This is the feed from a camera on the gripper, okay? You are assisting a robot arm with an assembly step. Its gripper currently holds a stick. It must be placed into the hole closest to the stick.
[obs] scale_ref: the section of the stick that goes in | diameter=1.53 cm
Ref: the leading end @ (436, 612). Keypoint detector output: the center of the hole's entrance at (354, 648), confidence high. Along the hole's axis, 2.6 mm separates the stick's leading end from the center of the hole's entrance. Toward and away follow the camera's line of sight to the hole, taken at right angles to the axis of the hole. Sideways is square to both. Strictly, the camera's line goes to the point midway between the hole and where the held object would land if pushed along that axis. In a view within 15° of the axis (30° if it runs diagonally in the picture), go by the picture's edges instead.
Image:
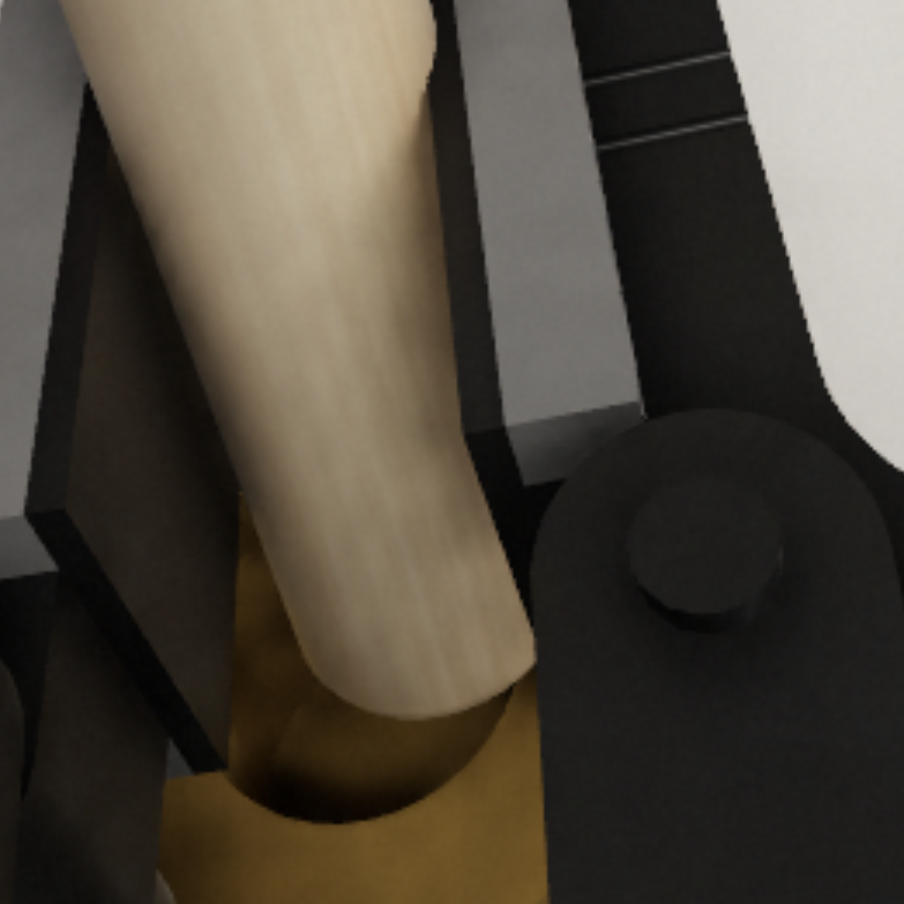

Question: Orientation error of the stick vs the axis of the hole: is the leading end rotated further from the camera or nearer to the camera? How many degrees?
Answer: nearer, 12°

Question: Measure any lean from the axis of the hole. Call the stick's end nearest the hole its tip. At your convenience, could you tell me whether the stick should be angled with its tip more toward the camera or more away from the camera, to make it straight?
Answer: Away
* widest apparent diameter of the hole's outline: 352 px
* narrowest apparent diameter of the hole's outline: 304 px

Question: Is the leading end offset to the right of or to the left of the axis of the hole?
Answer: right

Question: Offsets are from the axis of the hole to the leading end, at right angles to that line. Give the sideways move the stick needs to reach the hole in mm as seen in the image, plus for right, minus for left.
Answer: -4.9 mm
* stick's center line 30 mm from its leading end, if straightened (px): (301, 284)
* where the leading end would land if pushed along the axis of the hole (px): (446, 635)
